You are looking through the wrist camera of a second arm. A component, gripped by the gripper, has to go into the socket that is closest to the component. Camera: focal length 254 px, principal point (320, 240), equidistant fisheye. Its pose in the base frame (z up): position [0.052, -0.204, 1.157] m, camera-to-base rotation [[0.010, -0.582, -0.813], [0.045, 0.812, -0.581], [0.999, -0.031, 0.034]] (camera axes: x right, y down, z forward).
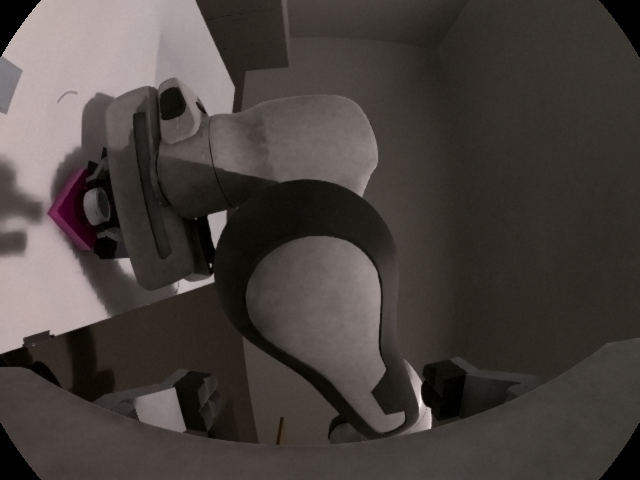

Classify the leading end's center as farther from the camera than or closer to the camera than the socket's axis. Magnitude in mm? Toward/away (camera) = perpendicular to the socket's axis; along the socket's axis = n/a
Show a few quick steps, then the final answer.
Leading end at (90, 209), socket at (87, 206)
Gap along the axis ≈ 7.6 mm
Pushed straight in, it lands at (86, 209)
Its miss has a component of 1.1 px closer to the camera
Scale that way ≈ 0.61 px/mm
Offset = 1.1 / 0.61 = 1.8 mm
Answer: 1.8 mm closer

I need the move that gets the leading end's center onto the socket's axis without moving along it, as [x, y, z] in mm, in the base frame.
[1.6, -4.0, 0.0]

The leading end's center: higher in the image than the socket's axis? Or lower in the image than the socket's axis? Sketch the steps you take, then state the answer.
Leading end at (90, 209), socket at (87, 206)
Gap along the axis ≈ 7.6 mm
Pushed straight in, it lands at (86, 209)
Its miss has a component of 3.5 px down in the image
Scale that way ≈ 0.89 px/mm
Offset = 3.5 / 0.89 = 3.9 mm
Answer: lower

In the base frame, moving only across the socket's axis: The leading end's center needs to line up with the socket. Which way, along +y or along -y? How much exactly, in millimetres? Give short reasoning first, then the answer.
Move down in the image ≈ -3.9 mm, along [-0.74, 0.67, 0.00]
Move farther from the camera ≈ 1.9 mm, along [-0.67, -0.74, 0.00]
y: -3.9 × 0.67 + 1.9 × -0.74 = -4.0 mm
Answer: 4.0 mm -y

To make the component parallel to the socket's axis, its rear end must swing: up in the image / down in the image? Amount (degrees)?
9 deg down

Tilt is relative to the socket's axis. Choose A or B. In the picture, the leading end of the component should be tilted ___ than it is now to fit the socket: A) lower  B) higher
B

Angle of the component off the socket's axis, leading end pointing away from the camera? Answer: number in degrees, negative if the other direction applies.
-25

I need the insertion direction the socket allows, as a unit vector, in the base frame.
[0.00, 0.00, -1.00]
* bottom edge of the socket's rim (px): (89, 225)
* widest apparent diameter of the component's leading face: 33 px
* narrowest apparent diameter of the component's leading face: 12 px
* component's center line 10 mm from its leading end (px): (97, 206)
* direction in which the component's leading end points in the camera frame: [-0.87, 0.27, -0.41]
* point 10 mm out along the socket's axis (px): (92, 205)
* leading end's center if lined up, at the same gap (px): (90, 205)
